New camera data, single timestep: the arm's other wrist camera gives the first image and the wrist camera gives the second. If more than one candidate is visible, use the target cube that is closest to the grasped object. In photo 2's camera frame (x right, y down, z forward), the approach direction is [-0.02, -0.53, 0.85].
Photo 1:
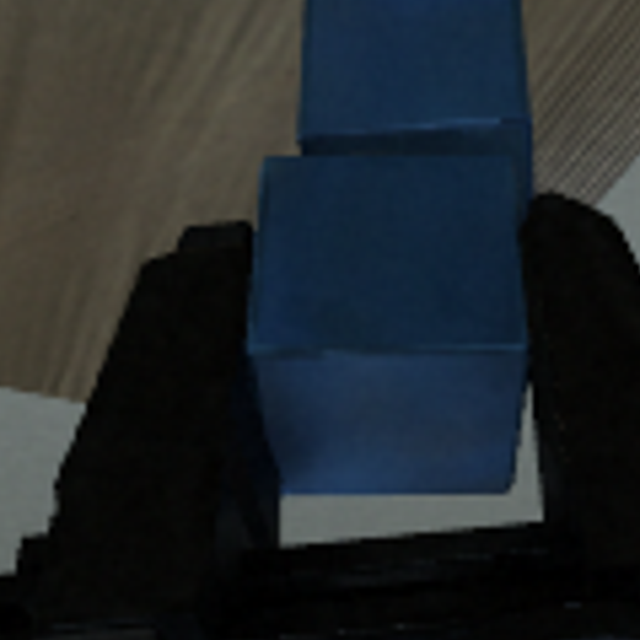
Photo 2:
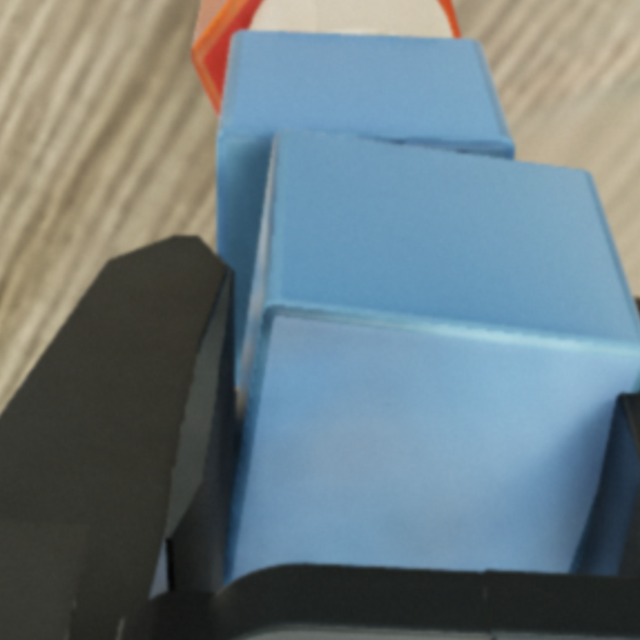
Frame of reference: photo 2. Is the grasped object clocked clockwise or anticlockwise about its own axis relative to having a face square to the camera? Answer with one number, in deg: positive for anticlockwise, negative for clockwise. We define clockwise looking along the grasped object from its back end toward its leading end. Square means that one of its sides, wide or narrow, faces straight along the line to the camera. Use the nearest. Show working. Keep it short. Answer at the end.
Across its leading end, its midline runs from (255, 263) to (557, 303)
Square to the camera, that would run from (255, 297) to (562, 269)
So it's rolled about 15° clockwise
Final answer: -15
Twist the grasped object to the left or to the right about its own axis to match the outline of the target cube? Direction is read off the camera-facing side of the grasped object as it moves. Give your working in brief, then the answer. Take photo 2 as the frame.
Across its leading end, its midline runs from (255, 263) to (557, 303)
Matched to the target cube, that would run from (253, 278) to (560, 289)
So it's rolled about 6° to the right
Final answer: Left
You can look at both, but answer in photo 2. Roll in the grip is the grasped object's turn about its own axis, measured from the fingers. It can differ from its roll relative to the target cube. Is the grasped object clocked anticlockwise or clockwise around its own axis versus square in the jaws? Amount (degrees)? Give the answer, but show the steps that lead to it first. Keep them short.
Across its leading end, its midline runs from (255, 263) to (557, 303)
Square in the fingers, that would run from (253, 278) to (561, 288)
So it's rolled about 7° clockwise
Final answer: Clockwise, 7°
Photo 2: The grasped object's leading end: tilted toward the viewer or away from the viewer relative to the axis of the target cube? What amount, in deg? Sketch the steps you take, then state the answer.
If it were straight, the grasped object would be seen about 29° from end-on
It's seen about 33° from end-on
Its back end leans 33 - 29 = 4° away from the viewer, so its leading end points toward the viewer
Final answer: Toward, 4°
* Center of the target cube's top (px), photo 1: (423, 205)
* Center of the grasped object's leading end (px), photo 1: (388, 236)
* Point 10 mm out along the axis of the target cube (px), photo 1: (424, 269)
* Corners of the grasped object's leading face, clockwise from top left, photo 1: (260, 152), (515, 151), (499, 308), (278, 310)
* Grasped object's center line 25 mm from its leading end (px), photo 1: (389, 401)
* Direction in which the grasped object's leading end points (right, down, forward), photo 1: [-0.01, -0.77, 0.64]
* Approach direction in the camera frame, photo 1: [-0.01, -0.81, 0.59]
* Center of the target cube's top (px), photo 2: (359, 272)
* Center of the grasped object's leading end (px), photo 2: (408, 283)
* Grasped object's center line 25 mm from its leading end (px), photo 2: (422, 448)
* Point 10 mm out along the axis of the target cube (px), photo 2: (362, 323)
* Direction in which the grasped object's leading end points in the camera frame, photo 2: [-0.01, -0.59, 0.81]
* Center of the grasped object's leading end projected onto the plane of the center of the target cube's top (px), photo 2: (405, 265)
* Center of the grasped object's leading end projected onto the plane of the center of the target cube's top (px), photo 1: (388, 213)
